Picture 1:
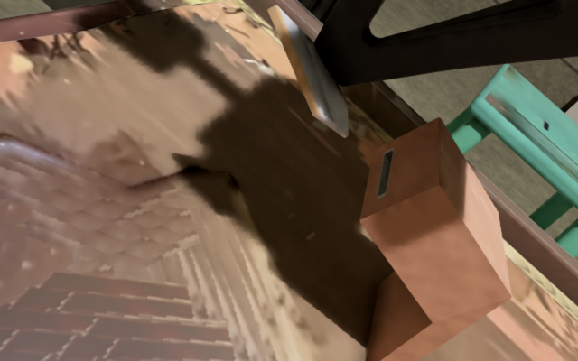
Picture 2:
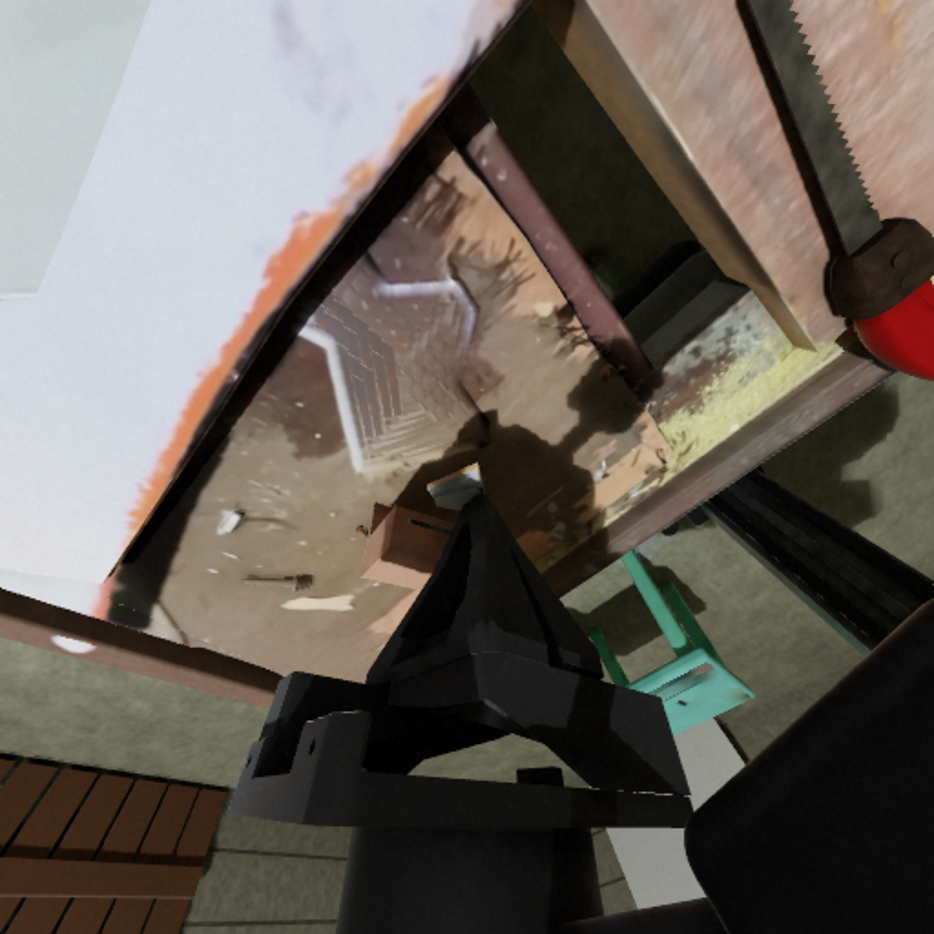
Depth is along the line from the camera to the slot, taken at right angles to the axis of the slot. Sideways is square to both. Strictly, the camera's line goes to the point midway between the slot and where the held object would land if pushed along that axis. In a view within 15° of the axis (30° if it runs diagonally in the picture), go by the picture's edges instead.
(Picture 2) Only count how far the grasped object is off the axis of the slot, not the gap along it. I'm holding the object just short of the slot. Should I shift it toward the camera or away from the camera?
I should shift it away from the camera.
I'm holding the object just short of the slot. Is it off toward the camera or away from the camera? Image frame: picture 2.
It's off toward the camera.
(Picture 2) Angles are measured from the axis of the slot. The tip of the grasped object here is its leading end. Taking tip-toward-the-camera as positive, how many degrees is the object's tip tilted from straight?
-11 degrees
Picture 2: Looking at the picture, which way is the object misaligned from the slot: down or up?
Up
